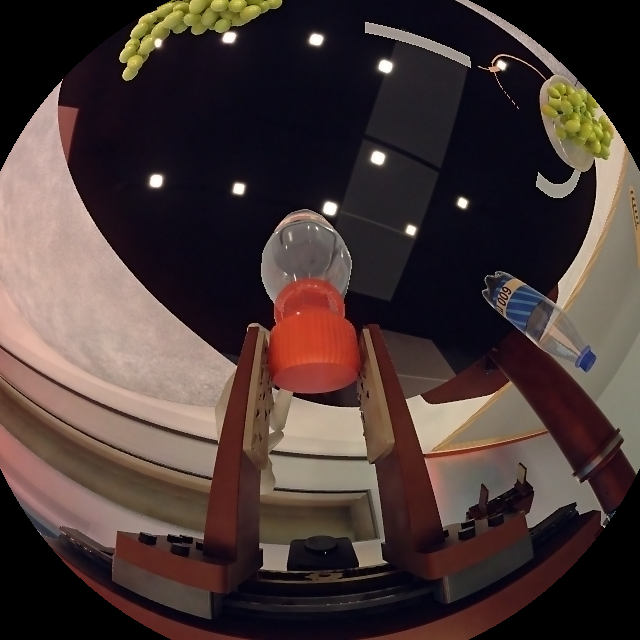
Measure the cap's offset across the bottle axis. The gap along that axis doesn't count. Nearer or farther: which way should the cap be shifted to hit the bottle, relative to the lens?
Farther
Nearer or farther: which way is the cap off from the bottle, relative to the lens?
Nearer
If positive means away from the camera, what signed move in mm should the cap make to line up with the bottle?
+2.8 mm
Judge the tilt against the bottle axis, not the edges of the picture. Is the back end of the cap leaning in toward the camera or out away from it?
away
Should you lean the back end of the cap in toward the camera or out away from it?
toward
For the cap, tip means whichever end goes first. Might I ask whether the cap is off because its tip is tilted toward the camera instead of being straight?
Yes
